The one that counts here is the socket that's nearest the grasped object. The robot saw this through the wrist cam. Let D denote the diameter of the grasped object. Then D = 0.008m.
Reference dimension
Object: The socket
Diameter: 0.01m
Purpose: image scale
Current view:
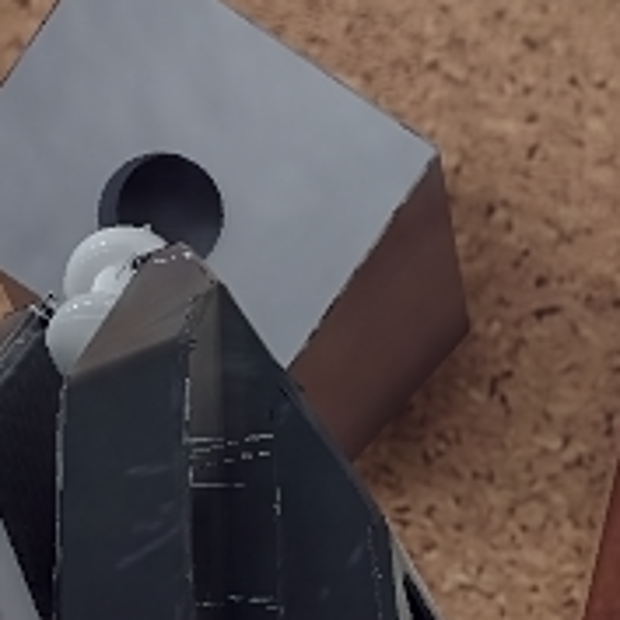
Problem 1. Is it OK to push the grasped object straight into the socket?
Not yet. Swing the grasped object's rear end 2 degrees to the right and 18 degrees toward the top of the picture, pivoting on its leading end. Move the grasped object 1.7 mm to the left. Then slide it straight in.
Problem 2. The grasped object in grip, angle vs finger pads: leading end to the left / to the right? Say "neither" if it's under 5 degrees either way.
neither
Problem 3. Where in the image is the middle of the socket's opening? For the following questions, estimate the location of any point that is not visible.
(160, 214)
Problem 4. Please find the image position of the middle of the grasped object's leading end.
(148, 224)
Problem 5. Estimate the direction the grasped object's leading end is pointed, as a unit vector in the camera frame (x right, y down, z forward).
[0.01, -0.31, 0.95]
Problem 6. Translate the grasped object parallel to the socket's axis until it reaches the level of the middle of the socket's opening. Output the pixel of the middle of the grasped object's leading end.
(181, 215)
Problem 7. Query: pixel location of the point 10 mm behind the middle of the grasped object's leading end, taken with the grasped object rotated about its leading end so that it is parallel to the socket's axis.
(134, 228)
